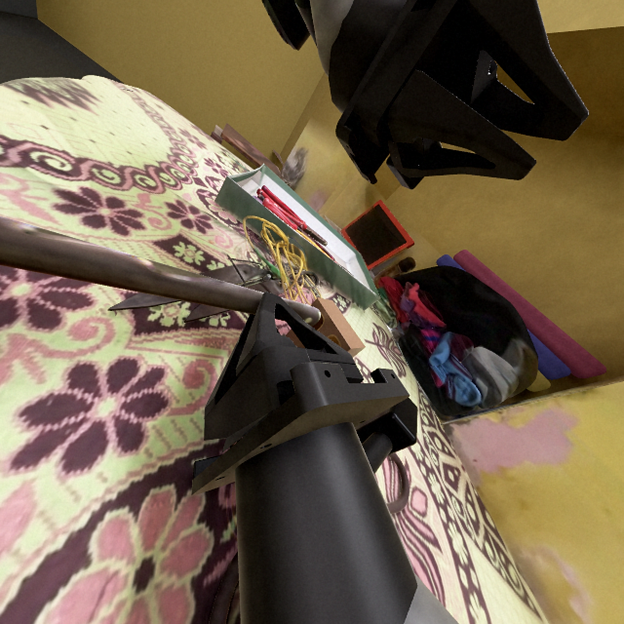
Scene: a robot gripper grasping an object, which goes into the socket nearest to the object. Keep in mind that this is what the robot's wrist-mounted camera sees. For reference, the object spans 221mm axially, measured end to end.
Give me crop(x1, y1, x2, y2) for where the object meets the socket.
crop(260, 270, 360, 370)
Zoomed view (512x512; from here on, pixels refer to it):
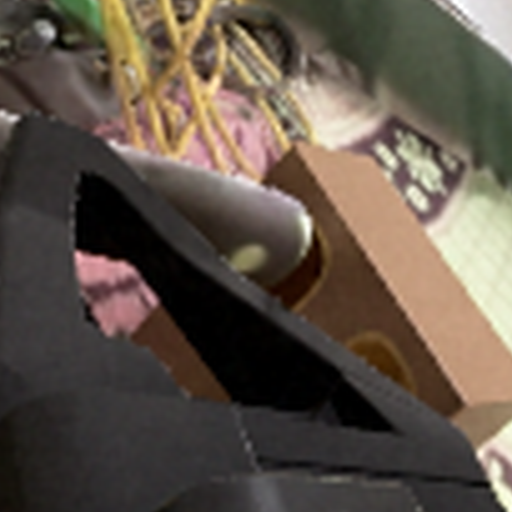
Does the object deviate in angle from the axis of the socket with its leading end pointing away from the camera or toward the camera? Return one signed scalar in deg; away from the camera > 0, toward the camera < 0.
-3
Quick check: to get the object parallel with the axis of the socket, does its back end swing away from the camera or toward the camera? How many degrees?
toward, 3°
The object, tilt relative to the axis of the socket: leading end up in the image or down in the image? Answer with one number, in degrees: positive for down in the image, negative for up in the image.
5
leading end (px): (280, 243)
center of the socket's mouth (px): (283, 263)
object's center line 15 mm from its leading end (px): (225, 230)
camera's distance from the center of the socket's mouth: 19.2 cm
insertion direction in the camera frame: [0.68, 0.09, 0.73]
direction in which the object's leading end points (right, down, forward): [0.71, 0.19, 0.68]
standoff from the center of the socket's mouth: 2.1 mm
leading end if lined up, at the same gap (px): (276, 263)
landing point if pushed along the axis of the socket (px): (287, 244)
